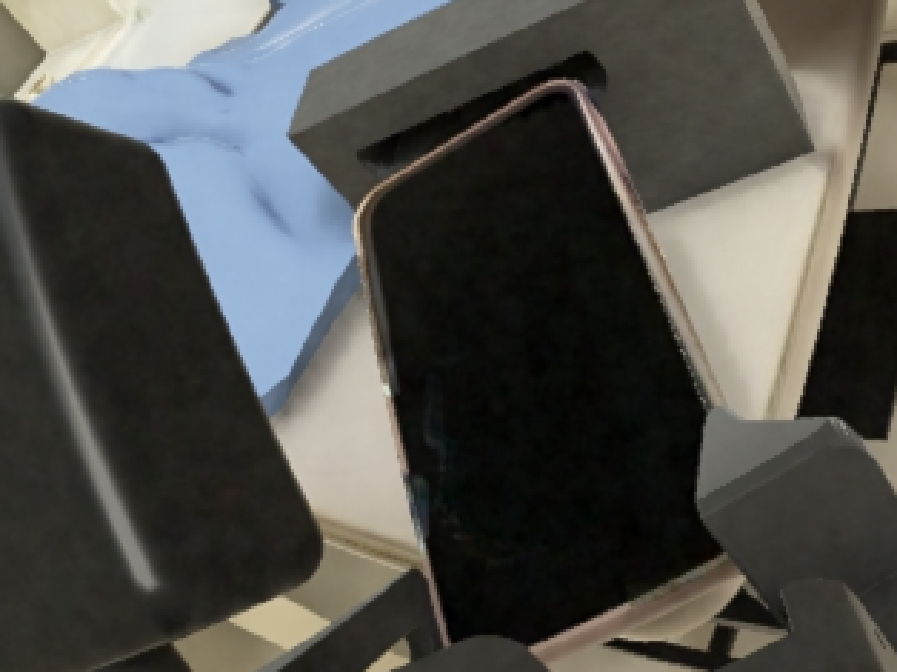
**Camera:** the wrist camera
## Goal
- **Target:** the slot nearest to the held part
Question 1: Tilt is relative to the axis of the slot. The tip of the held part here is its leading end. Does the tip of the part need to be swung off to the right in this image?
Yes.
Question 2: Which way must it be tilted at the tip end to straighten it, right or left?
right
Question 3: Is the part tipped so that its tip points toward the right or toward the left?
Its tip points toward the left.
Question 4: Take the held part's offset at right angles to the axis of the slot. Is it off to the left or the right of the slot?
left
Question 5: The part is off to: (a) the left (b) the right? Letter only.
a
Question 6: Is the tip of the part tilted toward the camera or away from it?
away
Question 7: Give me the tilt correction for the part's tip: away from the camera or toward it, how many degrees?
Toward the camera, 3°
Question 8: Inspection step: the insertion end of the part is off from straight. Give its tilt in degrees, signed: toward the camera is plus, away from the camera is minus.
-3°
